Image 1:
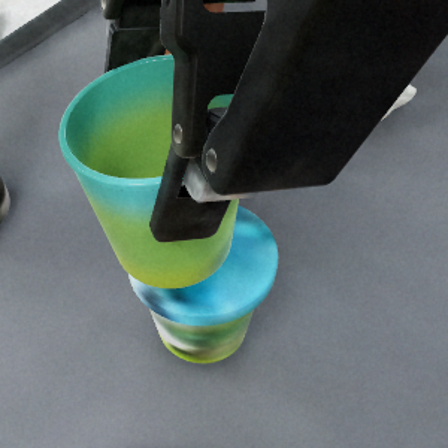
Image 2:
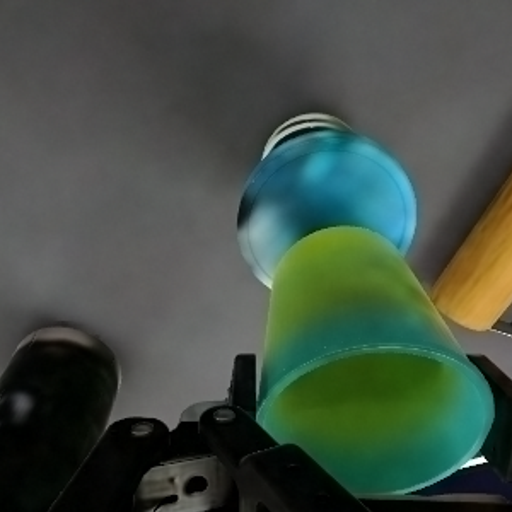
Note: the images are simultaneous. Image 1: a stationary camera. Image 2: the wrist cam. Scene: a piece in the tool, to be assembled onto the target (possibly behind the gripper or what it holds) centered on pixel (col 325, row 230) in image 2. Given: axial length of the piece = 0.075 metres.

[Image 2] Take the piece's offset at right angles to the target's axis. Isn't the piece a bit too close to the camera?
No
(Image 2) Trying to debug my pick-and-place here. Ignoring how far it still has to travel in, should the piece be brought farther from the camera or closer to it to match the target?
Closer
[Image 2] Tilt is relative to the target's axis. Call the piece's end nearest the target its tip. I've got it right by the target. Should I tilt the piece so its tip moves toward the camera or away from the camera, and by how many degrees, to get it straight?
Tip away from the camera, 2°
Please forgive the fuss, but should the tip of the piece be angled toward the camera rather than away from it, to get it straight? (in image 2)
No
